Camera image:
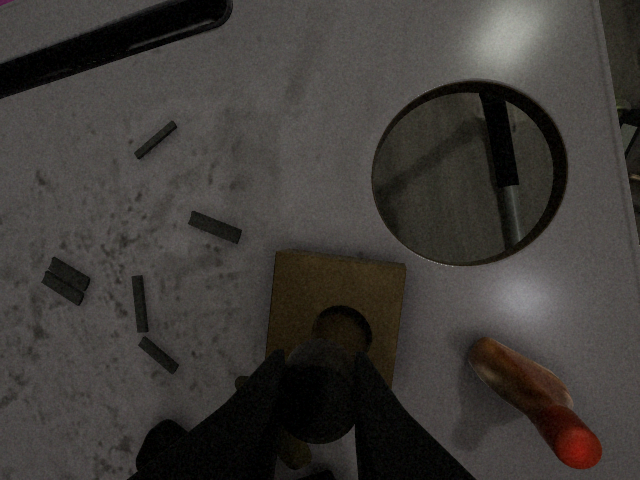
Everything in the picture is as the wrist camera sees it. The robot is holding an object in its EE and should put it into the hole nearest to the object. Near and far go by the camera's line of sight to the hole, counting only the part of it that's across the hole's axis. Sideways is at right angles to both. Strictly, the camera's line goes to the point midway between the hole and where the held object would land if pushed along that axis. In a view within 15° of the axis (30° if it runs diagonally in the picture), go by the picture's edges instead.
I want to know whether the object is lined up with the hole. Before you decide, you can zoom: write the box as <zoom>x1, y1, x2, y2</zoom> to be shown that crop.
<zoom>250, 250, 410, 410</zoom>
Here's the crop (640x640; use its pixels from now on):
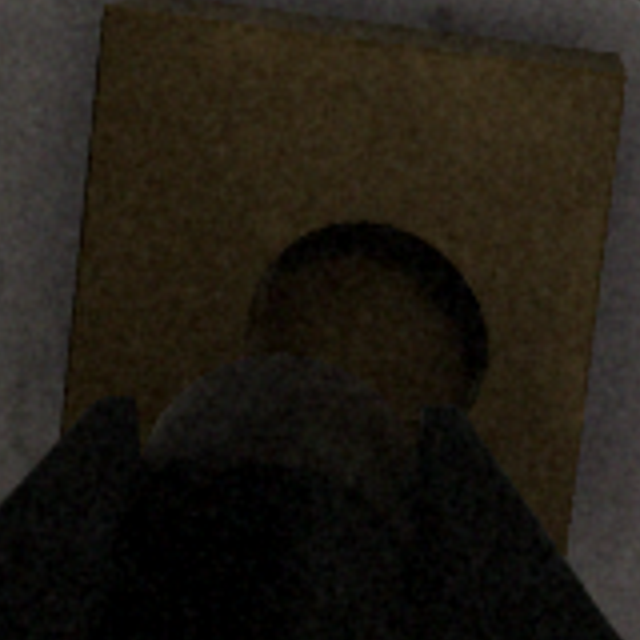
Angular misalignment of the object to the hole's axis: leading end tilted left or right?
left
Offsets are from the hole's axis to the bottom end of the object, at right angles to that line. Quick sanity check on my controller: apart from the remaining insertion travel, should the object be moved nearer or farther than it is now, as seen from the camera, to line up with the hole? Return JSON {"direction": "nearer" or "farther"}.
{"direction": "nearer"}
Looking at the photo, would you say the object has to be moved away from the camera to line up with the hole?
No
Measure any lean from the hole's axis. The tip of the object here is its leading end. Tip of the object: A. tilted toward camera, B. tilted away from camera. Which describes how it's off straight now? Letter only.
B
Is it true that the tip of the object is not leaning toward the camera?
Yes
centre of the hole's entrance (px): (364, 343)
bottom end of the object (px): (280, 493)
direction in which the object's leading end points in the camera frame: [0.04, -0.02, 1.00]
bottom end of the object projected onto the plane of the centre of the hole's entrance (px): (343, 365)
